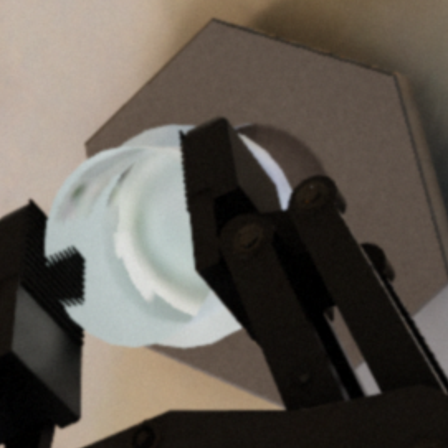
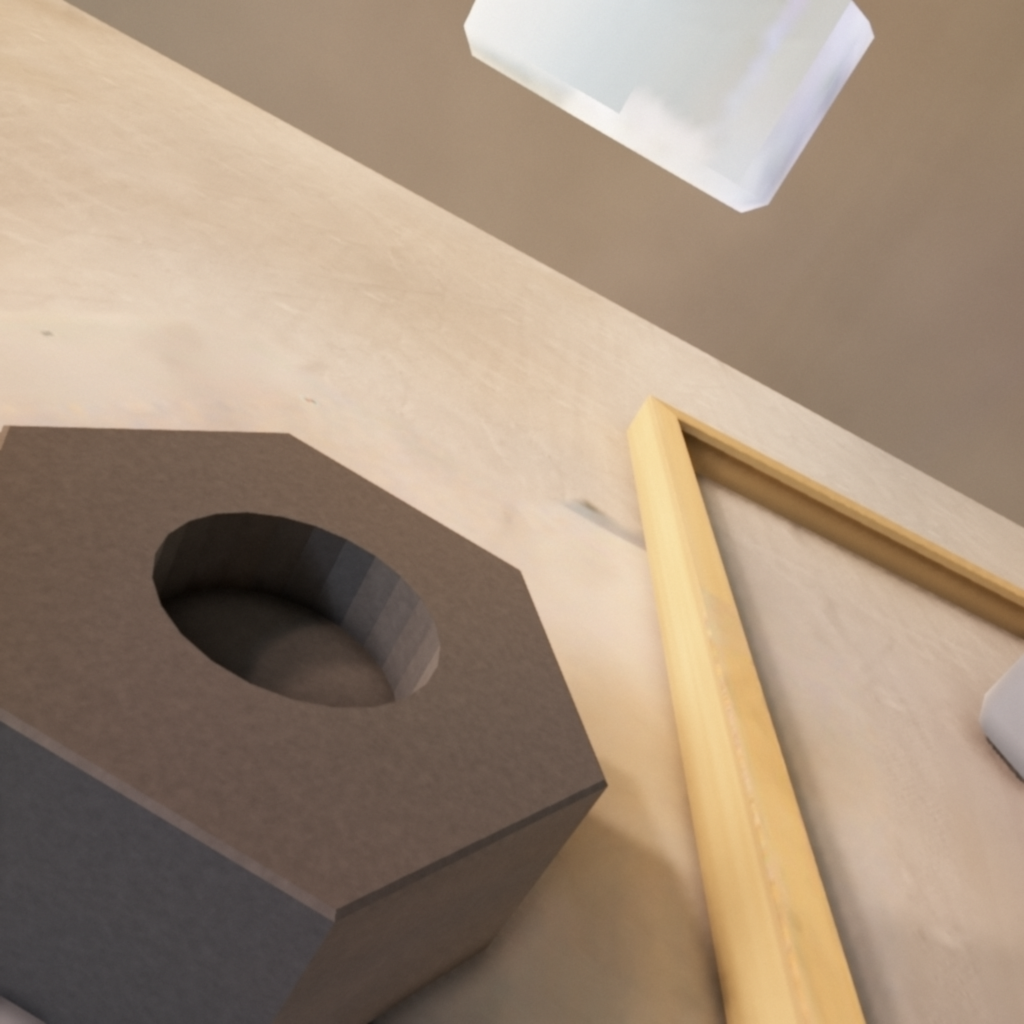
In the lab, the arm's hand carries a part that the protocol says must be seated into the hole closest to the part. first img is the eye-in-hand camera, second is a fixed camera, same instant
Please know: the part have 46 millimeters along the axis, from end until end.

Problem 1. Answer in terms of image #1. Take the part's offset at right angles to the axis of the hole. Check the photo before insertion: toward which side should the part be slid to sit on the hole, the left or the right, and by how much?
The left, 7.3 mm

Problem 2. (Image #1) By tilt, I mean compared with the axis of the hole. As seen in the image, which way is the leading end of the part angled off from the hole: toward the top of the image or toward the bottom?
bottom

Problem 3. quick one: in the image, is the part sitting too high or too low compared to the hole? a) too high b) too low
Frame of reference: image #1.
a

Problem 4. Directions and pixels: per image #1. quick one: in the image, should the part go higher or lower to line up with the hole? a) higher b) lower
b
